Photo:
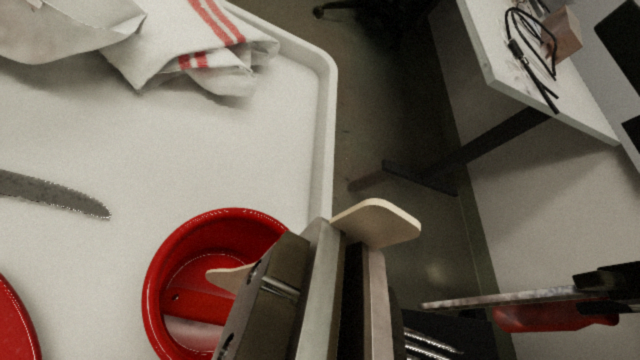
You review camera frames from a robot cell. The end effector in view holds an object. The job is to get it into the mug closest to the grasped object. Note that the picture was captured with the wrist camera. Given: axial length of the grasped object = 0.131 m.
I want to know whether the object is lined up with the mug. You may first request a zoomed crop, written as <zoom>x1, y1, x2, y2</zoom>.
<zoom>50, 60, 350, 360</zoom>
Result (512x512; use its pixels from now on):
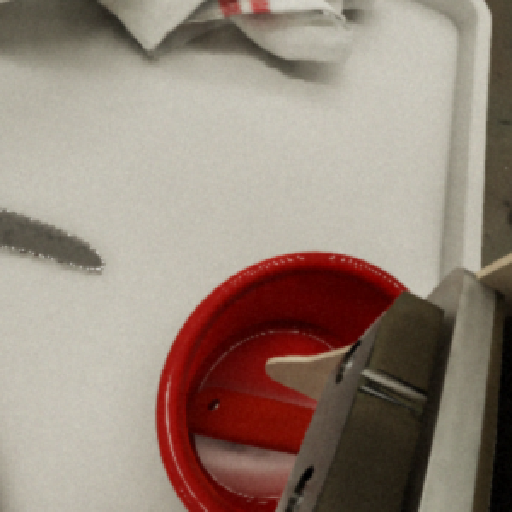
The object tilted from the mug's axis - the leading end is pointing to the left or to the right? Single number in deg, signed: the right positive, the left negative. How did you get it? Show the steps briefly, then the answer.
Leading end at [304, 392]
50 mm back along its center line: [354, 369]
If it were straight, that would be at [352, 363]
The difference has a component of 2.2 px to the right
At about 4.24 px/mm, that's 2.2 / 4.24 = 0.5 mm
Its back end leans asin(0.5 / 50) = 1° that way, so its leading end points to the left
=> -1
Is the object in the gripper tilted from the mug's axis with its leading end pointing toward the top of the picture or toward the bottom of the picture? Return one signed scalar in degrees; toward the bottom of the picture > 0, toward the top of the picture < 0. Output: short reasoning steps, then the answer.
Leading end at [304, 392]
50 mm back along its center line: [354, 369]
If it were straight, that would be at [352, 363]
The difference has a component of 6.1 px toward the bottom of the picture
At about 4.51 px/mm, that's 6.1 / 4.51 = 1.4 mm
Its back end leans asin(1.4 / 50) = 2° that way, so its leading end points toward the top of the picture
=> -2
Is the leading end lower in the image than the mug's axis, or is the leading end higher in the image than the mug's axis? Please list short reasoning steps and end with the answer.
Leading end at [304, 392], mug at [321, 385]
Gap along the axis ≈ 3.4 mm
Pushed straight in, it lands at [301, 393]
Its miss has a component of 9.2 px toward the bottom of the picture
Scale that way ≈ 3.35 px/mm
Offset = 9.2 / 3.35 = 2.7 mm
=> Lower
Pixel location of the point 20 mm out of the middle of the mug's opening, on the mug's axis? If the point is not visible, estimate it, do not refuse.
[338, 375]
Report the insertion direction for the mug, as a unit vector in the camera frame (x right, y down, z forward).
[-0.47, 0.43, 0.77]
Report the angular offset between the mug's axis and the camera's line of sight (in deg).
15°
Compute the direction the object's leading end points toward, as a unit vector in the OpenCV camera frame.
[-0.48, 0.40, 0.78]
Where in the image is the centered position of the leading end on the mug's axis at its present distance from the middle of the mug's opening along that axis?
[324, 384]
